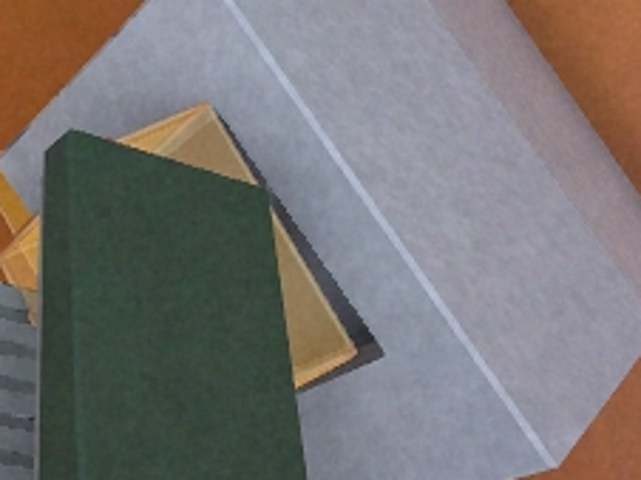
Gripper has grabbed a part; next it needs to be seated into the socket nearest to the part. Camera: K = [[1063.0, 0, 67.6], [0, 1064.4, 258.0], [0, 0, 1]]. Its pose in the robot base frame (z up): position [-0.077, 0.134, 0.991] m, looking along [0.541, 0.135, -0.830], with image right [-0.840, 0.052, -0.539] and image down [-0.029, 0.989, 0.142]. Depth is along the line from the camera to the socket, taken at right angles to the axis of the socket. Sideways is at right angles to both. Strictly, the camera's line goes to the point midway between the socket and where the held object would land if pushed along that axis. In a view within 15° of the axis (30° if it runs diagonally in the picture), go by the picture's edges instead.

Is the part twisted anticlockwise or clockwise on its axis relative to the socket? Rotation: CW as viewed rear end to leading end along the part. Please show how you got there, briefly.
Across its leading end, its midline runs from (140, 165) to (274, 399)
Matched to the socket, that would run from (143, 161) to (269, 401)
So it's rolled about 3° anticlockwise
=> anticlockwise

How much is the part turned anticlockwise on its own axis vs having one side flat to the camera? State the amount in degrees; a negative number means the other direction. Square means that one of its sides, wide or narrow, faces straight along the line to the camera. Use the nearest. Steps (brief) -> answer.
Across its leading end, its midline runs from (140, 165) to (274, 399)
Square to the camera, that would run from (152, 155) to (259, 405)
So it's rolled about 9° anticlockwise
=> 9

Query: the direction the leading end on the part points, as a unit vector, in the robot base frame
[-0.30, -0.15, -0.94]

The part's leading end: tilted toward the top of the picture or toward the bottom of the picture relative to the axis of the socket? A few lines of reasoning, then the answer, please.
Leading end at (205, 279)
10 mm back along its center line: (144, 305)
If it were straight, that would be at (152, 317)
The difference has a component of 14.3 px toward the top of the picture
At about 9.05 px/mm, that's 14.3 / 9.05 = 1.6 mm
Its rear end leans asin(1.6 / 10) = 9° that way, so its leading end points toward the bottom of the picture
=> down

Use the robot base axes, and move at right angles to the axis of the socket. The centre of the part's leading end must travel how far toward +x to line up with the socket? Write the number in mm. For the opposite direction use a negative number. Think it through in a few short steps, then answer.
Move toward the bottom of the picture ≈ 0.9 mm, along [-0.56, 0.82, -0.12]
Move further from the camera ≈ 2.5 mm, along [0.80, 0.50, -0.34]
x: 0.9 × -0.56 + 2.5 × 0.8 = 1.5 mm
=> 1.5

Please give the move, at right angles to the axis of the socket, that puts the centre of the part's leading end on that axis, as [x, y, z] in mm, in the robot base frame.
[1.5, 1.9, -1.0]

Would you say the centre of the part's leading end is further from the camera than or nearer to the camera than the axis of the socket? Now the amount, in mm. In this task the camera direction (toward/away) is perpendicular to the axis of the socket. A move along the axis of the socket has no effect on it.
nearer, 2.5 mm

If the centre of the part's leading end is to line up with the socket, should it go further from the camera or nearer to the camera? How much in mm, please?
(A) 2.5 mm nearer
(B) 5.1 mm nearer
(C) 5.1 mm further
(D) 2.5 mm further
D

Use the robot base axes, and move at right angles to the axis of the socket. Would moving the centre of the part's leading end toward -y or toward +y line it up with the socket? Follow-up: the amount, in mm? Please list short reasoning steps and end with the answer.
Move toward the bottom of the picture ≈ 0.9 mm, along [-0.56, 0.82, -0.12]
Move further from the camera ≈ 2.5 mm, along [0.80, 0.50, -0.34]
y: 0.9 × 0.82 + 2.5 × 0.5 = 2.0 mm
=> +y, 2.0 mm

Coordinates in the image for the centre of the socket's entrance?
(215, 281)

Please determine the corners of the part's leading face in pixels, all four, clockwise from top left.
(82, 221), (209, 97), (361, 352), (202, 438)

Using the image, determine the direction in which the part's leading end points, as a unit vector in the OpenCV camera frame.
[0.75, -0.27, 0.60]

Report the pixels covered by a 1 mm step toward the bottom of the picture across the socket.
8.4

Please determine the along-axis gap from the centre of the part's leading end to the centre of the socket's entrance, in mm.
3.5 mm

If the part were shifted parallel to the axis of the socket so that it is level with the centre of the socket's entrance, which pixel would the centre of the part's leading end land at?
(223, 267)
